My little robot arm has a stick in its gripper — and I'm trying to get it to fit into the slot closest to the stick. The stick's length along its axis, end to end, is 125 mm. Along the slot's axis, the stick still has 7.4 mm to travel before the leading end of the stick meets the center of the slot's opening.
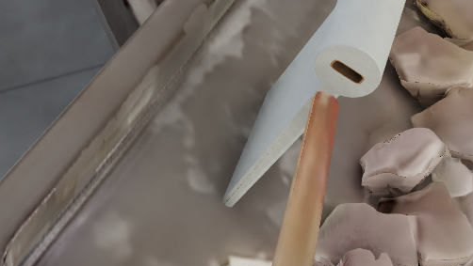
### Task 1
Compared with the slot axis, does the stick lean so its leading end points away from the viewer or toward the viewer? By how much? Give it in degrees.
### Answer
Away, 8 deg

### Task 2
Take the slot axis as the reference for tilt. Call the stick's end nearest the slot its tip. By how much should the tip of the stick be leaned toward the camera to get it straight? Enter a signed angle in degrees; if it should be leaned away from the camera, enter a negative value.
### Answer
8°

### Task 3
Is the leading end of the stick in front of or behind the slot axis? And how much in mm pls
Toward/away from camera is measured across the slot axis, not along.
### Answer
Behind, 2.9 mm

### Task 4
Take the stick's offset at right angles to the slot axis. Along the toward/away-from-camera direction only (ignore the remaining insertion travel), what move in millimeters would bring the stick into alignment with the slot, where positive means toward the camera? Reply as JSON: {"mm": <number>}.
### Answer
{"mm": 2.9}
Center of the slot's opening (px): (347, 71)
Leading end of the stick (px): (327, 96)
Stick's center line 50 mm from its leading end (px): (298, 239)
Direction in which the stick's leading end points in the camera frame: [0.12, -0.61, 0.78]
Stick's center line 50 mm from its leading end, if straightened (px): (270, 254)
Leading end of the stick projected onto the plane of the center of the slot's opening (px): (334, 76)
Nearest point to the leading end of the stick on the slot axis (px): (340, 91)
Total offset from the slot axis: 3.9 mm
